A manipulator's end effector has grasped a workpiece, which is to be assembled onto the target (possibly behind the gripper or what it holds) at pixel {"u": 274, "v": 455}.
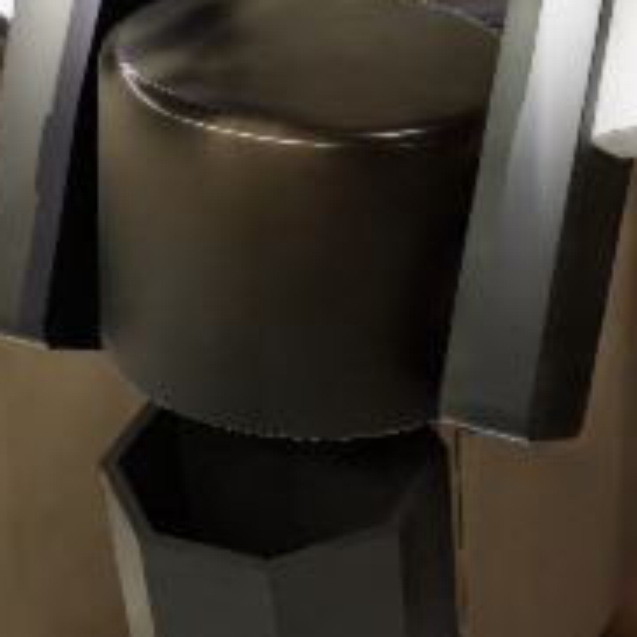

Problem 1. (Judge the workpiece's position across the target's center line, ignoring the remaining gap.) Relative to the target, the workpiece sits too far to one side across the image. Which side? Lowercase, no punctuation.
right
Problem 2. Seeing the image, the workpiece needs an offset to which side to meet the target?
The left
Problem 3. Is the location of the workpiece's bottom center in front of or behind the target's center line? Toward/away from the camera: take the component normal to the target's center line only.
Behind
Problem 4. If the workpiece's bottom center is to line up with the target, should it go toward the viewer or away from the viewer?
Toward
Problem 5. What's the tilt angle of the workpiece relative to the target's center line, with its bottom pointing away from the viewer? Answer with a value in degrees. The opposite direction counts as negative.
-8
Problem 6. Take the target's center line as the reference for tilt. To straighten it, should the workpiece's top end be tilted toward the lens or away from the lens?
Toward the lens, 8 degrees.
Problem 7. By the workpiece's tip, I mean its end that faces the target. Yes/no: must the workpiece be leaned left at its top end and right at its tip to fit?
yes
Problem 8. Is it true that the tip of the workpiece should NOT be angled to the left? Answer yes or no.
yes
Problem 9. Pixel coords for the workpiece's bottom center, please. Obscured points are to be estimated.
(309, 339)
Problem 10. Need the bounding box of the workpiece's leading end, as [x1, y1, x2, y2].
[102, 252, 510, 441]
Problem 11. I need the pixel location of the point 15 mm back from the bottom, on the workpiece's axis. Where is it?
(314, 174)
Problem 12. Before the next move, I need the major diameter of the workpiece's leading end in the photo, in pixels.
409 px
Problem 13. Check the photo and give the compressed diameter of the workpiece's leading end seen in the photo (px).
189 px
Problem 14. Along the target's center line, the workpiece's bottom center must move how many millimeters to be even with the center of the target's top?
6.8 mm
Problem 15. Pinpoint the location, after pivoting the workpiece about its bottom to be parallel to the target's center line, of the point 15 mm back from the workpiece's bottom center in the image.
(294, 187)
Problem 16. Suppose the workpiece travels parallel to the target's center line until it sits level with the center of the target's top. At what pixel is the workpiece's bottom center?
(315, 403)
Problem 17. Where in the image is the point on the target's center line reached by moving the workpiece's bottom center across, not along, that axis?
(266, 390)
